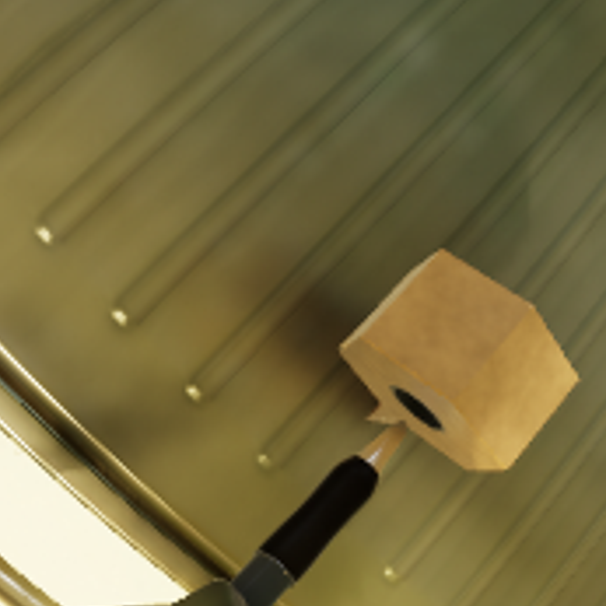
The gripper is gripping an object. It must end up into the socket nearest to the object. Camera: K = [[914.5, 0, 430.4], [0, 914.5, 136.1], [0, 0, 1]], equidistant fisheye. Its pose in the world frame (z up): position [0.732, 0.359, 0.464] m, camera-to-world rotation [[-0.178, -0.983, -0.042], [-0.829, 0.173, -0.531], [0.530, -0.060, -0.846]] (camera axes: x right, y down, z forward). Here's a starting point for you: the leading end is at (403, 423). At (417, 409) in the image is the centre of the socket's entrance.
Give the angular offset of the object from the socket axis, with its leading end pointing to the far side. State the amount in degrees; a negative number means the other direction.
20

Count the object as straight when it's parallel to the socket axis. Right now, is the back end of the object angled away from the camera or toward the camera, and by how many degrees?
Toward the camera, 20 degrees

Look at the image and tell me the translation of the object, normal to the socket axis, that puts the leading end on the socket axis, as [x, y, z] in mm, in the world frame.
[1.2, 0.7, 2.5]

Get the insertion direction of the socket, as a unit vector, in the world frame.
[0.49, -0.87, 0.00]

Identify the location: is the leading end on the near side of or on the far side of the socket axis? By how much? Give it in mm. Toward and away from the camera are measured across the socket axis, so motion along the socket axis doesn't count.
Unclear from this view: somewhere between 10.0 mm to the near side and 6.0 mm to the far side. I'd look again from closer, or from another side.

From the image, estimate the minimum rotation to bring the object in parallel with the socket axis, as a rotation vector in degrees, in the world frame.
[-15, -8, 10]

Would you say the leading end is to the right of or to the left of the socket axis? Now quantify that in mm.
0.1 mm left

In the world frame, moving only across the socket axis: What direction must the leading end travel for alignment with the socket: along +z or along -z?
+z

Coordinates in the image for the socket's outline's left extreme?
(394, 389)

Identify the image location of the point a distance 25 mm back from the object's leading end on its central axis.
(340, 496)

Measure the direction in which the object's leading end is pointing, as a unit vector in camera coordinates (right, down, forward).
[0.54, -0.45, 0.71]

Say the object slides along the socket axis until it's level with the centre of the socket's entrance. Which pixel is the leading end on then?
(415, 410)
